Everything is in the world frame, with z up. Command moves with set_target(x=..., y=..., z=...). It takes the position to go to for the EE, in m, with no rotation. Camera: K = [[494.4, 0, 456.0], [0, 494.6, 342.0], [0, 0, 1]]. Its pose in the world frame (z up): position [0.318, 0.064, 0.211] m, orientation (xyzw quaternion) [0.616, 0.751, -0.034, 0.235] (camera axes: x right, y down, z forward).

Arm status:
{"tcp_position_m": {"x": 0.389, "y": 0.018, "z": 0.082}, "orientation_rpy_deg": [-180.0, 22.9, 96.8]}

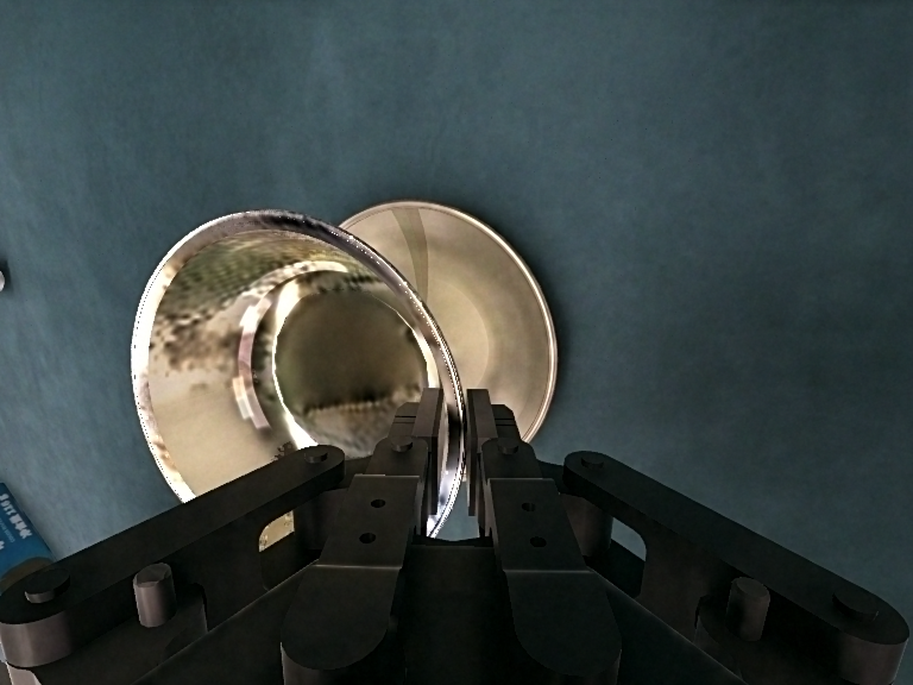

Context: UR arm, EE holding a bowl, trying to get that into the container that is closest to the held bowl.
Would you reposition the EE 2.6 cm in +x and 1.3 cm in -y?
set_target(x=0.415, y=0.005, z=0.082)
